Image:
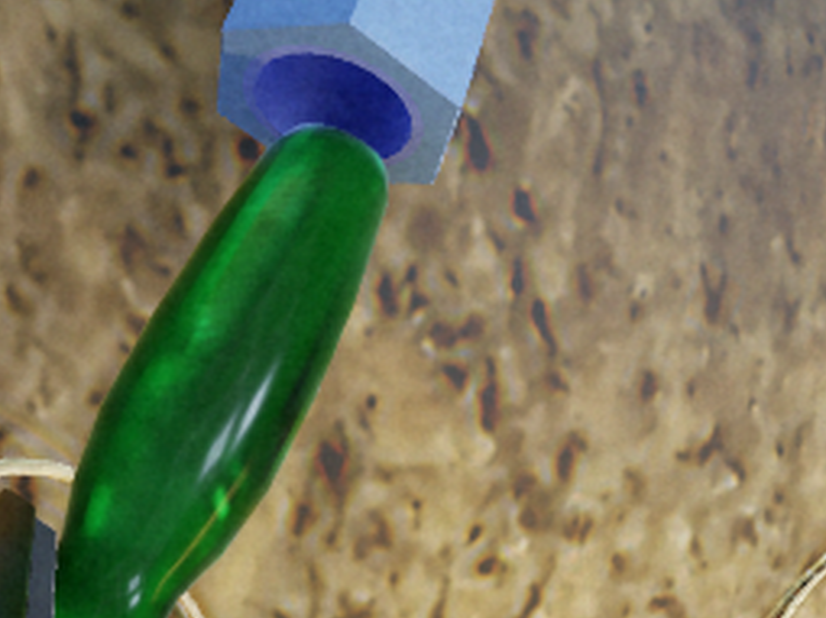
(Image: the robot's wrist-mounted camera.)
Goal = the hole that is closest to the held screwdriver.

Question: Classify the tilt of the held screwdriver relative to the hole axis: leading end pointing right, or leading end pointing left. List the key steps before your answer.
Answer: Leading end at [339, 153]
50 mm back along its center line: [181, 455]
If it were straight, that would be at [214, 472]
The difference has a component of 36.9 px left
At about 8.25 px/mm, that's 36.9 / 8.25 = 4.5 mm
Its tail end leans asin(4.5 / 50) = 5° that way, so its leading end points right
Final answer: Right

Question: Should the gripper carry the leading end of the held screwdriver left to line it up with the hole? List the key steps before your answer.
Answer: Leading end at [339, 153], hole at [331, 110]
Gap along the axis ≈ 6.3 mm
Pushed straight in, it lands at [352, 119]
Its miss has a component of 22.6 px right
Scale that way ≈ 6.9 px/mm
Offset = 22.6 / 6.9 = 3.3 mm
Final answer: Yes

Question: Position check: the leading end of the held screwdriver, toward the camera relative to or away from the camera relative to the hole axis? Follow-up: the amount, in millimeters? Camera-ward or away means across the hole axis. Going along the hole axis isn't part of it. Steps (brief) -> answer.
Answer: Leading end at [339, 153], hole at [331, 110]
Gap along the axis ≈ 6.3 mm
Pushed straight in, it lands at [352, 119]
Its miss has a component of 1.5 px away from the camera
Scale that way ≈ 4.0 px/mm
Offset = 1.5 / 4.0 = 0.4 mm
Final answer: Away, 0.4 mm

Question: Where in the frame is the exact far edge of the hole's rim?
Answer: [315, 153]

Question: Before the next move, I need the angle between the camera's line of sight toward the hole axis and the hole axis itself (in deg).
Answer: 55 deg

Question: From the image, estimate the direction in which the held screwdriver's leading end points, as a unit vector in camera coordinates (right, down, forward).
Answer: [0.42, -0.70, 0.57]

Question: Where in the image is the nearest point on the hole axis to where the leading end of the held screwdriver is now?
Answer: [318, 143]
